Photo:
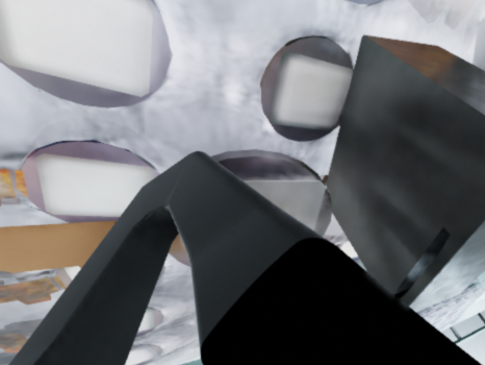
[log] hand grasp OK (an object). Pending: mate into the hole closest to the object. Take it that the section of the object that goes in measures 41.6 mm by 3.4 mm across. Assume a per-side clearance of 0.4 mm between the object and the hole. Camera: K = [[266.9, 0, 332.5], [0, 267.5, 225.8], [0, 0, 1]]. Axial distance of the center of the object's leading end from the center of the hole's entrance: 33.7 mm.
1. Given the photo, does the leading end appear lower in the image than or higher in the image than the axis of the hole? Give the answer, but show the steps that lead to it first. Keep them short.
Leading end at (329, 217), hole at (417, 270)
Gap along the axis ≈ 33.7 mm
Pushed straight in, it lands at (419, 200)
Its miss has a component of 67.2 px toward the top of the picture
Scale that way ≈ 2.9 px/mm
Offset = 67.2 / 2.9 = 23.2 mm
Answer: higher

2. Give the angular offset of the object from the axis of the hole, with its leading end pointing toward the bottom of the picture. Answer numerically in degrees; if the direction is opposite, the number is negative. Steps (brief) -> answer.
Leading end at (329, 217)
50 mm back along its center line: (110, 243)
If it were straight, that would be at (108, 258)
The difference has a component of 17.0 px toward the top of the picture
At about 4.79 px/mm, that's 17.0 / 4.79 = 3.5 mm
Its tail end leans asin(3.5 / 50) = 4° that way, so its leading end points toward the bottom of the picture
Answer: +4

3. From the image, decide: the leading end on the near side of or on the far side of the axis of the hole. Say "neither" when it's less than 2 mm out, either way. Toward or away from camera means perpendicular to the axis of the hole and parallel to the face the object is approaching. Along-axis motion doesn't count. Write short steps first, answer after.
Leading end at (329, 217), hole at (417, 270)
Gap along the axis ≈ 33.7 mm
Pushed straight in, it lands at (419, 200)
Its miss has a component of 21.9 px to the near side
Scale that way ≈ 2.01 px/mm
Offset = 21.9 / 2.01 = 10.9 mm
Answer: near side

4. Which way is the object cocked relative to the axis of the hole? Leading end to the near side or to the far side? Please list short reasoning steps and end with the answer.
If it were straight, the object would be seen about 65° from end-on
It's seen about 68° from end-on
Its tail end leans 68 - 65 = 3° to the far side, so its leading end points to the near side
Answer: near side
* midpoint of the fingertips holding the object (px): (249, 221)
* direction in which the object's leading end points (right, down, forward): [0.92, -0.12, 0.38]
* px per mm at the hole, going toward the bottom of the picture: 2.8
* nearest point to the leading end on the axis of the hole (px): (335, 298)
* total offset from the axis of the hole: 25.6 mm
